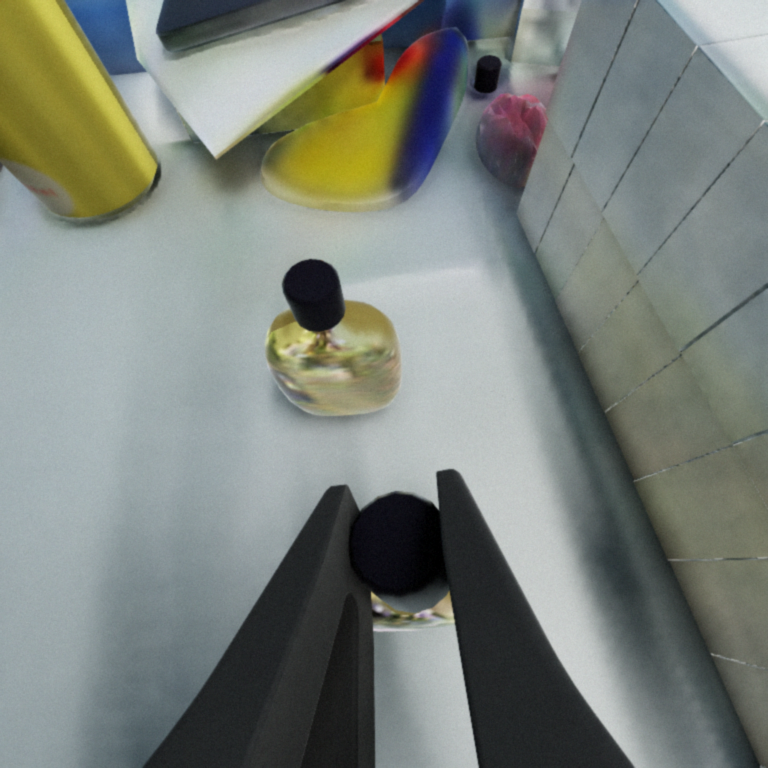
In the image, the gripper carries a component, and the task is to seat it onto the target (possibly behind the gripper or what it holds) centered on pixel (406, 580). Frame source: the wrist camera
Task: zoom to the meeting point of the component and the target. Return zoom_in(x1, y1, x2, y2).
zoom_in(320, 480, 490, 650)
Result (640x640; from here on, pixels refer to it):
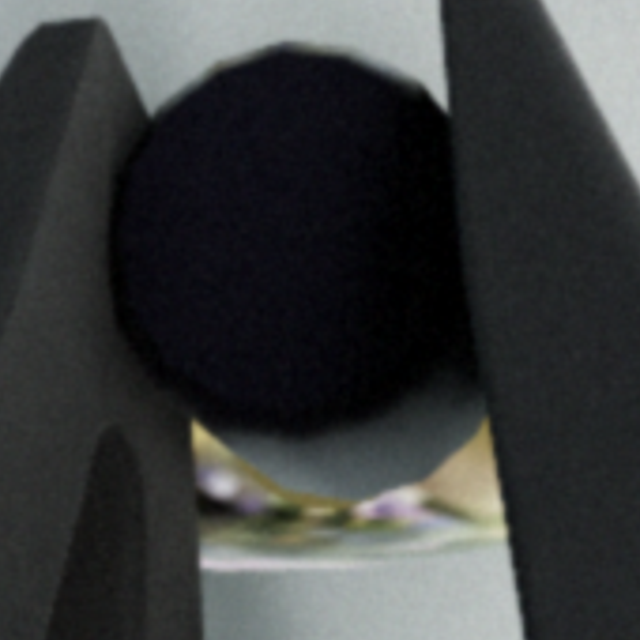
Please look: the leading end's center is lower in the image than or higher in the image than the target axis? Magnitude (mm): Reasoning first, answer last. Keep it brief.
Leading end at [345, 312], target at [325, 378]
Gap along the axis ≈ 10.1 mm
Pushed straight on, it lands at [343, 314]
Its miss has a component of 64.4 px up in the image
Scale that way ≈ 21.77 px/mm
Offset = 64.4 / 21.77 = 3.0 mm
=> 3.0 mm higher
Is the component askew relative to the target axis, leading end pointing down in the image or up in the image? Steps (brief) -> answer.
Leading end at [345, 312]
10 mm back along its center line: [305, 248]
If it were straight, that would be at [349, 308]
The difference has a component of 60.2 px up in the image
At about 27.39 px/mm, that's 60.2 / 27.39 = 2.2 mm
Its tail end leans asin(2.2 / 10) = 13° that way, so its leading end points down in the image
=> down
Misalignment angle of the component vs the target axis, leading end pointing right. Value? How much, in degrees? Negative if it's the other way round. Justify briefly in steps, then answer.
Leading end at [345, 312]
10 mm back along its center line: [305, 248]
If it were straight, that would be at [349, 308]
The difference has a component of 41.9 px left
At about 25.33 px/mm, that's 41.9 / 25.33 = 1.7 mm
Its tail end leans asin(1.7 / 10) = 10° that way, so its leading end points right
=> 10
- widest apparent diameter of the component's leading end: 359 px
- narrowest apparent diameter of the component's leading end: 328 px
